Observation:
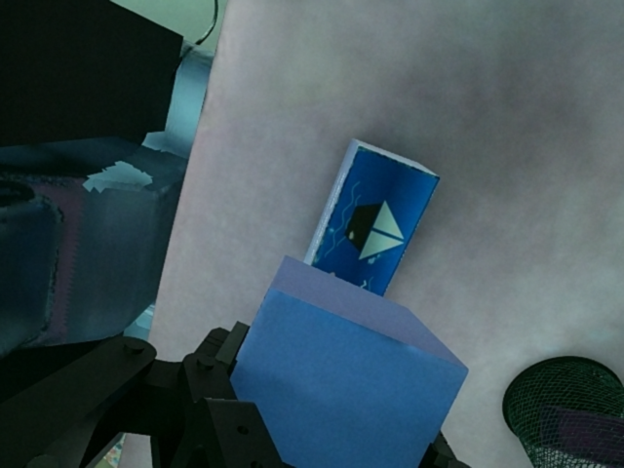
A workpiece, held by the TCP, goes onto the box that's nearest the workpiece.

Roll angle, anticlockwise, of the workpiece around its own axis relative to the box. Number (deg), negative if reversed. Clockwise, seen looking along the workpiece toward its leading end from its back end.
-5
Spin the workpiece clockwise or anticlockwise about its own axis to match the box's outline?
Anticlockwise
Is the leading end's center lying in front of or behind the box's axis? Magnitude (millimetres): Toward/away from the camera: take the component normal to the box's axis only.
In front, 10.2 mm
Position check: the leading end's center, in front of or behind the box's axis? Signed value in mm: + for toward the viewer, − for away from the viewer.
10.2
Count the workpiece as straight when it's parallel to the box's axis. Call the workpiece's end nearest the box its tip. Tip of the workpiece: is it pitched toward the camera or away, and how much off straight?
Away, 14°
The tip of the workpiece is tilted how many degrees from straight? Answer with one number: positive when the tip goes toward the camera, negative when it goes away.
-14°
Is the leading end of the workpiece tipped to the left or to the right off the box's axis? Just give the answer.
Left
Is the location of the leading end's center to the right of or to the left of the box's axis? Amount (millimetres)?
Left, 2.8 mm
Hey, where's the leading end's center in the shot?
(318, 341)
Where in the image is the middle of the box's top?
(324, 331)
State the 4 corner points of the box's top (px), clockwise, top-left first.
(356, 144), (442, 177), (301, 466), (238, 444)
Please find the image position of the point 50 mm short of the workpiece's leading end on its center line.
(322, 392)
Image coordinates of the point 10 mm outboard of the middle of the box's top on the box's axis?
(323, 342)
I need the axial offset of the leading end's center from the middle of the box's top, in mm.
24.4 mm
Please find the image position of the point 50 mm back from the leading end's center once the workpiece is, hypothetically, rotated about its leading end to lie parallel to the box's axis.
(310, 420)
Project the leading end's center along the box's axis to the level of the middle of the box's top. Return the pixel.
(321, 316)
